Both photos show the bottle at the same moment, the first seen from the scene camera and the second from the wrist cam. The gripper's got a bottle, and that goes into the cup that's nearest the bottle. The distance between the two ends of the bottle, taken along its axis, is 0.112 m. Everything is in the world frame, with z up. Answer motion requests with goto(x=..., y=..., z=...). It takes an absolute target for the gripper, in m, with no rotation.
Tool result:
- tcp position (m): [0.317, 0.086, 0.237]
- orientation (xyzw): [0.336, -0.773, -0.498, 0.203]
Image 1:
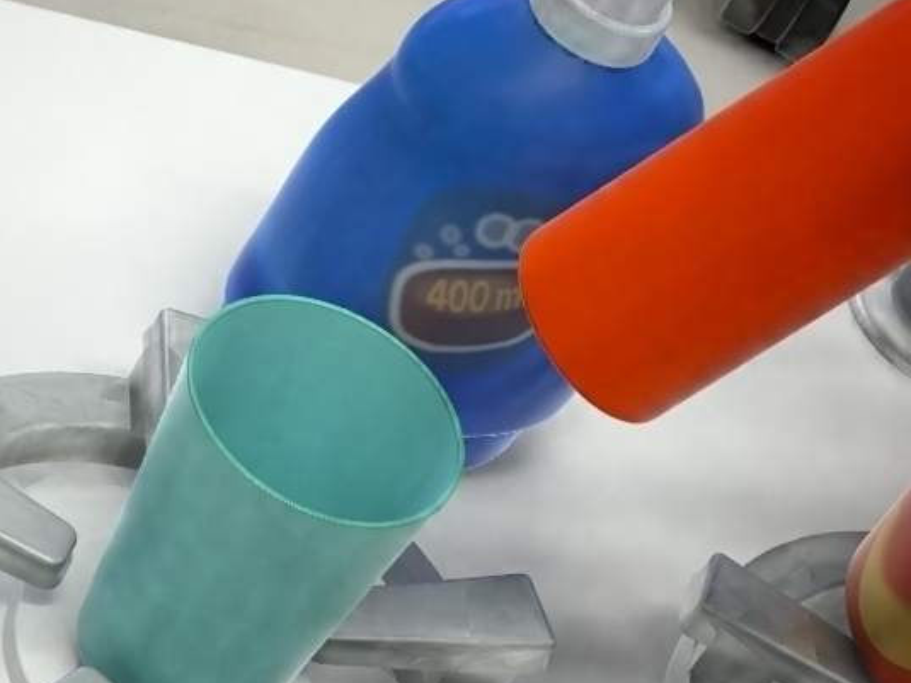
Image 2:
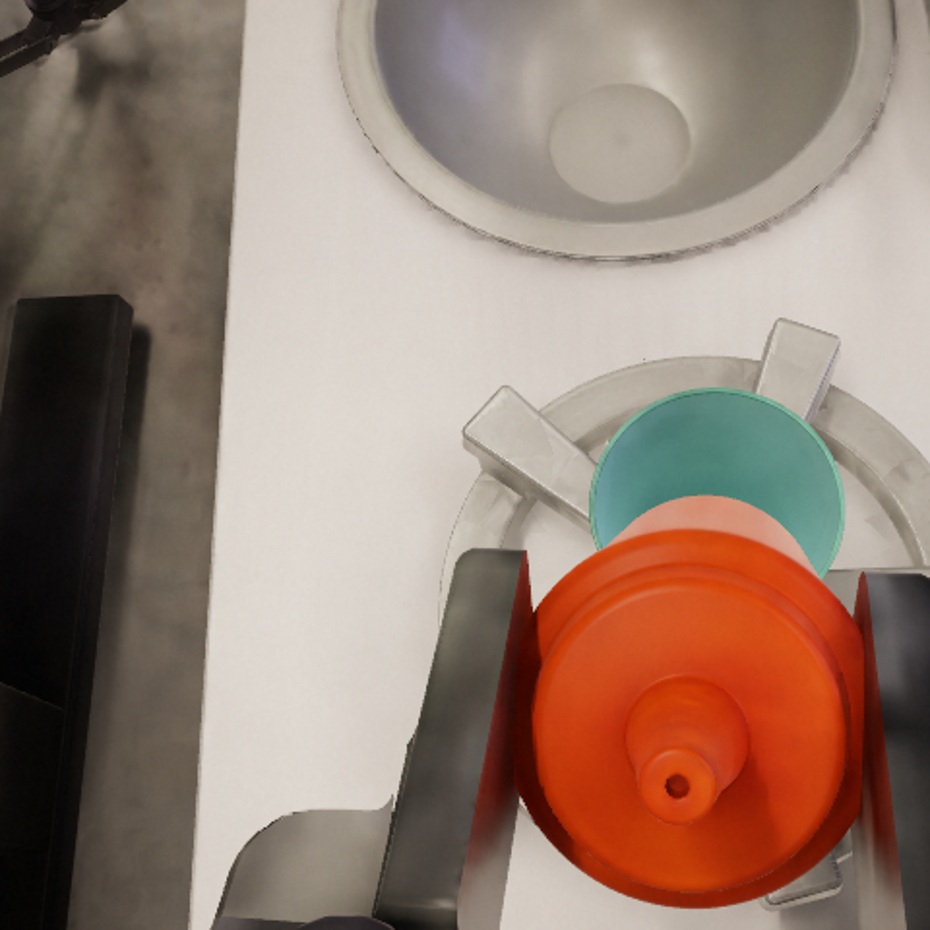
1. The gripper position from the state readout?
[0.317, 0.086, 0.237]

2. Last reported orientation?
[0.336, -0.773, -0.498, 0.203]

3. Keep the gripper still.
goto(x=0.317, y=0.086, z=0.237)

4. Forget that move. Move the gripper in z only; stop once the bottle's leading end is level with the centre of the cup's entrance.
goto(x=0.317, y=0.086, z=0.202)
